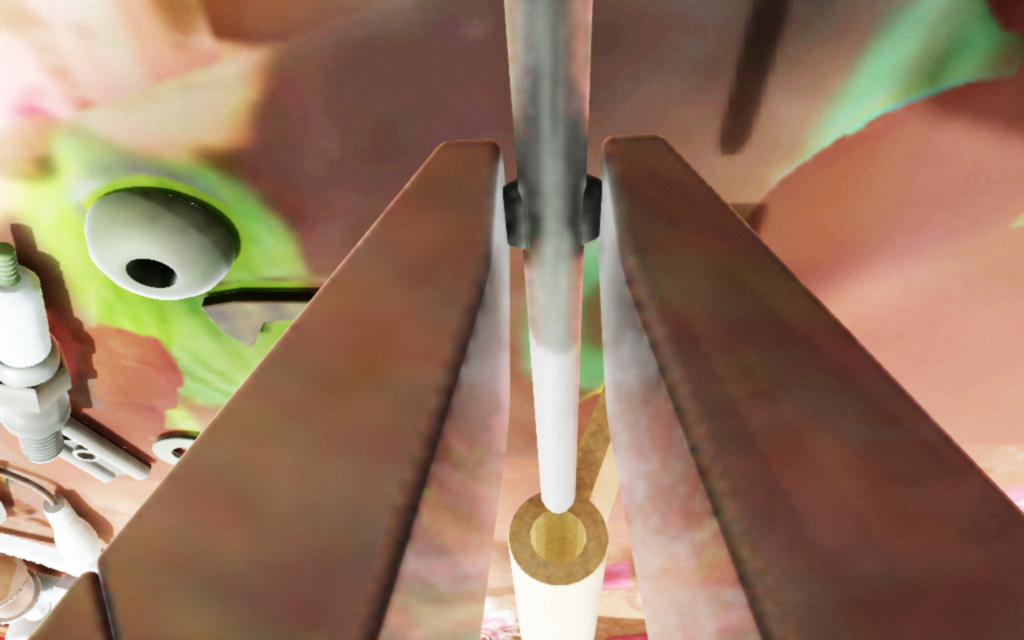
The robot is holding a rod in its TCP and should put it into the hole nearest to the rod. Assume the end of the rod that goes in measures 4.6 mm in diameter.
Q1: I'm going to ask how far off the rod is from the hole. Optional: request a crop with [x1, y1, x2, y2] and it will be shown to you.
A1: [440, 370, 660, 590]
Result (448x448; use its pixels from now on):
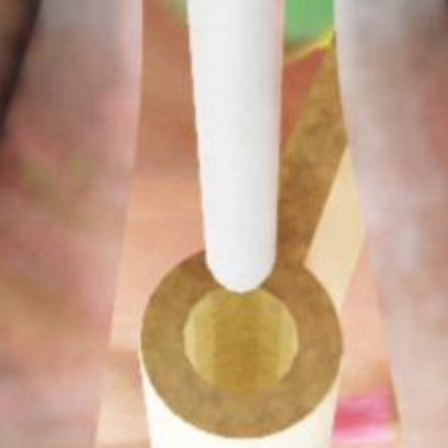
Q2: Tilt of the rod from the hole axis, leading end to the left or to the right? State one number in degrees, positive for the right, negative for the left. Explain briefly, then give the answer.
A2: Leading end at (240, 273)
30 mm back along its center line: (237, 101)
If it were straight, that would be at (242, 61)
The difference has a component of 4.6 px to the left
At about 18.91 px/mm, that's 4.6 / 18.91 = 0.2 mm
Its rear end leans asin(0.2 / 30) = 0° that way
=> 0
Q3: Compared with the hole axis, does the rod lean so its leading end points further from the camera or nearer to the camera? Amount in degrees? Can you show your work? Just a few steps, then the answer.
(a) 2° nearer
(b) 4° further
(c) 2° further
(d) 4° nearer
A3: Leading end at (240, 273)
30 mm back along its center line: (237, 101)
If it were straight, that would be at (242, 61)
The difference has a component of 38.6 px nearer to the camera
At about 16.81 px/mm, that's 38.6 / 16.81 = 2.3 mm
Its rear end leans asin(2.3 / 30) = 4° that way, so its leading end points further from the camera
=> b
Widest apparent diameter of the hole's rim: 114 px
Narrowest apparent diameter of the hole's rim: 108 px
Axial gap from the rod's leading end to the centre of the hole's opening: 12.6 mm
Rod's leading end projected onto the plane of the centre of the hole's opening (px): (240, 337)
